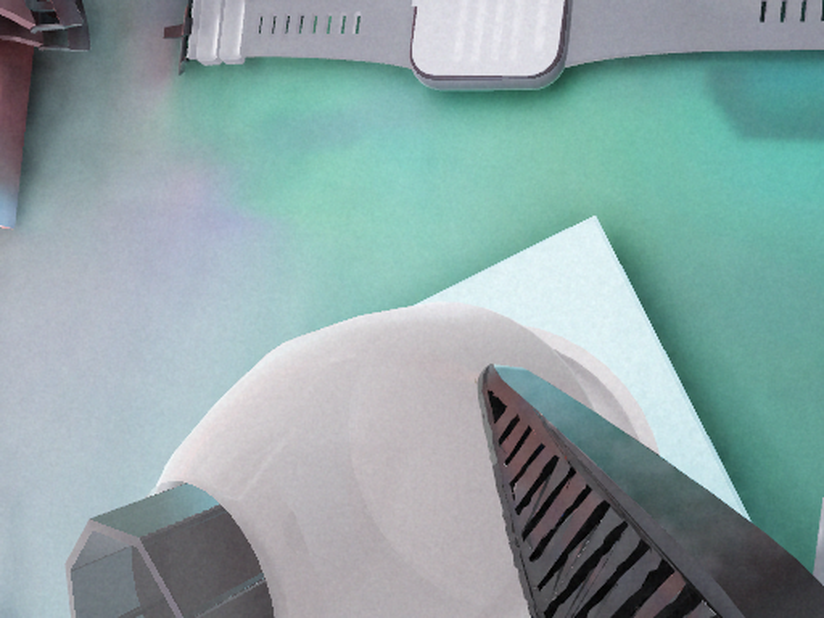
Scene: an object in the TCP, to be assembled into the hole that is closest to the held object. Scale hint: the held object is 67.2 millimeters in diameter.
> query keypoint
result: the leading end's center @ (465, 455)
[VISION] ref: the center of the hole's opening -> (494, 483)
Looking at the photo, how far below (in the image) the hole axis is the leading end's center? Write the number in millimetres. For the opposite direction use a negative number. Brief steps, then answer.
Leading end at (465, 455), hole at (494, 483)
Gap along the axis ≈ 16.2 mm
Pushed straight in, it lands at (480, 446)
Its miss has a component of 35.6 px toward the top of the picture
Scale that way ≈ 4.3 px/mm
Offset = 35.6 / 4.3 = 8.3 mm
Final answer: -8.3

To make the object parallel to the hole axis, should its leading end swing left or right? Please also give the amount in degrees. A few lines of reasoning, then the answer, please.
Leading end at (465, 455)
50 mm back along its center line: (294, 544)
If it were straight, that would be at (388, 497)
The difference has a component of 103.1 px left
At about 6.07 px/mm, that's 103.1 / 6.07 = 17.0 mm
Its rear end leans asin(17.0 / 50) = 20° that way, so its leading end points right
Final answer: left, 20°

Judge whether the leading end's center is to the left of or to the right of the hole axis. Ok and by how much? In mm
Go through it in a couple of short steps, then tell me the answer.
Leading end at (465, 455), hole at (494, 483)
Gap along the axis ≈ 16.2 mm
Pushed straight in, it lands at (480, 446)
Its miss has a component of 13.5 px left
Scale that way ≈ 4.19 px/mm
Offset = 13.5 / 4.19 = 3.2 mm
Final answer: left, 3.2 mm

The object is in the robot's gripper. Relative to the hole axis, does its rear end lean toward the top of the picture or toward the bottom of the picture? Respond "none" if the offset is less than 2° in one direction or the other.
down
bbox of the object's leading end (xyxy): [351, 303, 614, 606]
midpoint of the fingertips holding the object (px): (357, 411)
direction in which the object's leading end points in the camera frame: [0.60, -0.12, 0.79]
